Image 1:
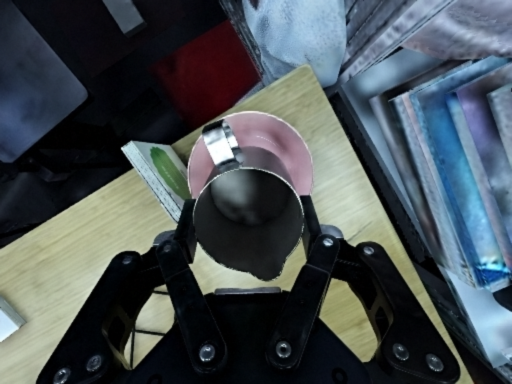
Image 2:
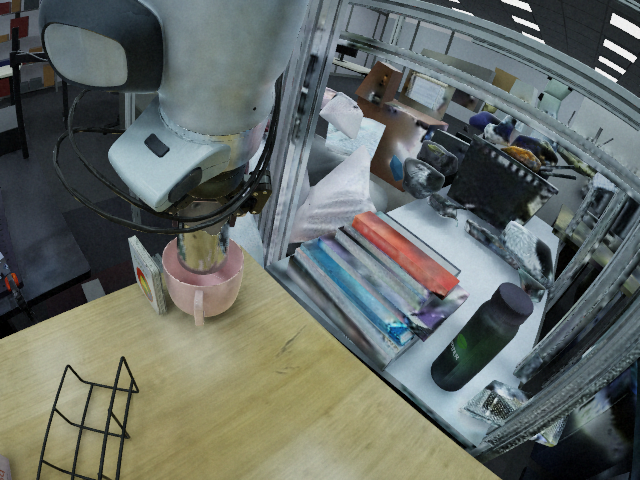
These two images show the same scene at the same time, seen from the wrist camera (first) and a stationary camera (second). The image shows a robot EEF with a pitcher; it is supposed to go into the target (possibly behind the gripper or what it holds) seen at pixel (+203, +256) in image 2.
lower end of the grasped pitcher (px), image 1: [250, 187]
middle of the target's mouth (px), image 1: [250, 176]
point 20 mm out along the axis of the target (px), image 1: [250, 178]
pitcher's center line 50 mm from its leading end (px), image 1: [249, 205]
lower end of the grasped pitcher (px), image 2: [202, 253]
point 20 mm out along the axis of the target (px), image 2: [203, 245]
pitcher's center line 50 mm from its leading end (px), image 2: [203, 229]
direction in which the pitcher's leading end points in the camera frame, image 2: [-0.28, 0.68, 0.68]
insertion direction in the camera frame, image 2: [-0.23, 0.77, 0.59]
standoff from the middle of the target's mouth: 13.1 mm
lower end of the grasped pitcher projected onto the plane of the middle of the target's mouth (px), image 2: [202, 260]
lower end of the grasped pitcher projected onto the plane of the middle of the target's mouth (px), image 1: [250, 186]
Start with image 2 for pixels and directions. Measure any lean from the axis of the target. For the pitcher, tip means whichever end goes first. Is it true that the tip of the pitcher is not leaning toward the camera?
Yes
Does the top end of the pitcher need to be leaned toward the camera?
No
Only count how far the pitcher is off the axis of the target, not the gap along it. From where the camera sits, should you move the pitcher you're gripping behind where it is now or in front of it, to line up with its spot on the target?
Behind
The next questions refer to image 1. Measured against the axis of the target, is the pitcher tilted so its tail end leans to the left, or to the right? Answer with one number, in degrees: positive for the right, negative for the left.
1
